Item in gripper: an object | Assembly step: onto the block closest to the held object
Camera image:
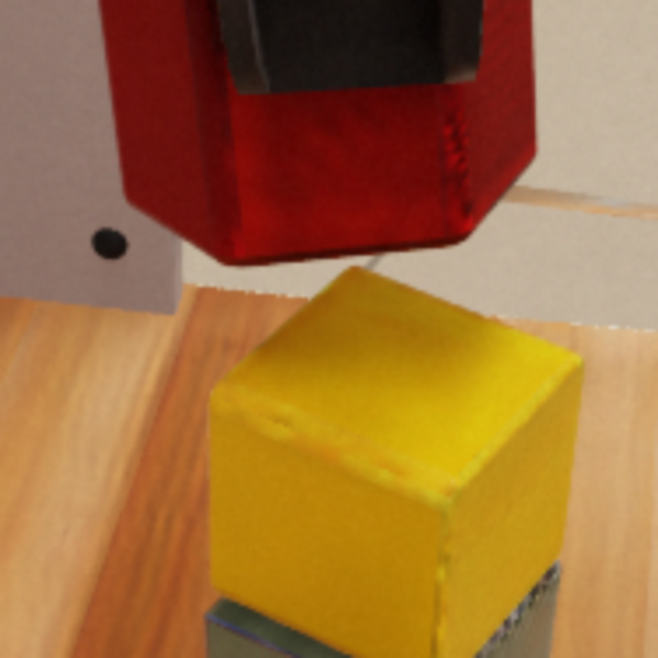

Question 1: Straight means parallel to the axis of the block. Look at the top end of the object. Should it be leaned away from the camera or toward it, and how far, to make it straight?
Toward the camera, 9 degrees
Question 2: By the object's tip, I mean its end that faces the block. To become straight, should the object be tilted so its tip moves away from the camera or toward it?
It should be tilted so its tip moves away from the camera.
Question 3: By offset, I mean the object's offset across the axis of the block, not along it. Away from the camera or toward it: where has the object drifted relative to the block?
Away from it
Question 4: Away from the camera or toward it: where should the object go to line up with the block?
Toward it
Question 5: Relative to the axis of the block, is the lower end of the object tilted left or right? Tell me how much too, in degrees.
right, 6 degrees
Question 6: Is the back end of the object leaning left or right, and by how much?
Left, 6°
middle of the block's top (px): [400, 366]
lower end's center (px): [332, 184]
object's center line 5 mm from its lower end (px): [328, 138]
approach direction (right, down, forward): [-0.05, 0.78, 0.63]
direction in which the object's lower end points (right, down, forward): [0.05, 0.87, 0.49]
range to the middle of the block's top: 24.2 cm
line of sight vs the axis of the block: 52 degrees
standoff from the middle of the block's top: 16.5 mm
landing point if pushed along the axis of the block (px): [328, 315]
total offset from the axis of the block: 11.3 mm
